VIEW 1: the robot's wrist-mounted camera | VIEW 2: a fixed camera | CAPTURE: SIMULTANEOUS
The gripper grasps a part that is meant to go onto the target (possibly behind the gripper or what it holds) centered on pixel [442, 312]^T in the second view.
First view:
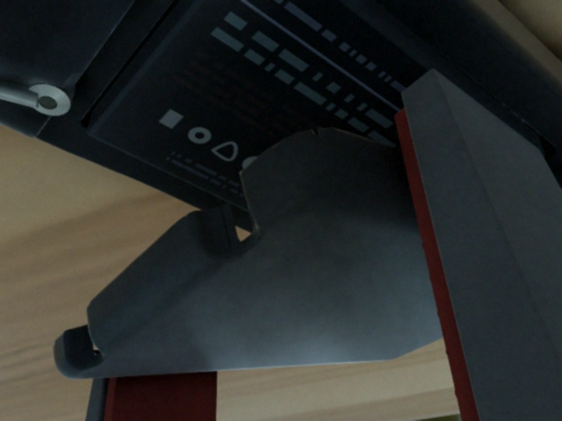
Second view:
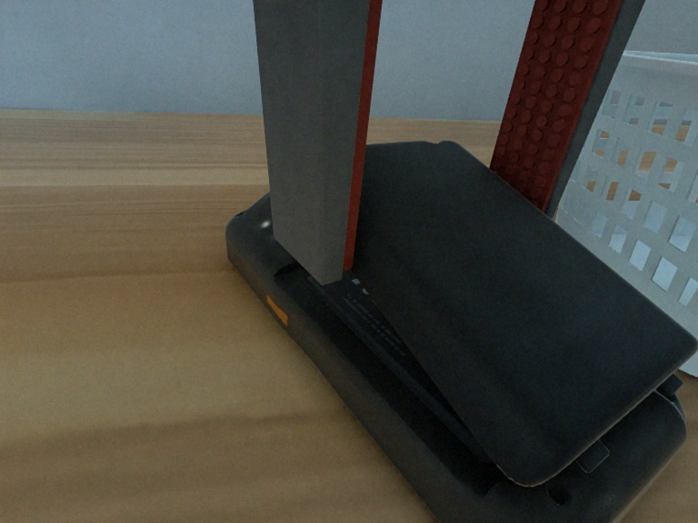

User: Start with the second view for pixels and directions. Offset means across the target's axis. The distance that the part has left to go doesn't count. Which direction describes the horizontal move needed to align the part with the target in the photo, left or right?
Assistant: Left

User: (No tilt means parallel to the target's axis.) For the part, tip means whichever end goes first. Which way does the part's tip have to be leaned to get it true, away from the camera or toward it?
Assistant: Toward

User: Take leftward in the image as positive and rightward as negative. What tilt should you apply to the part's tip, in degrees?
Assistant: -15°

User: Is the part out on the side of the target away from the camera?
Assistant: No

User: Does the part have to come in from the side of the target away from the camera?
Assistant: No
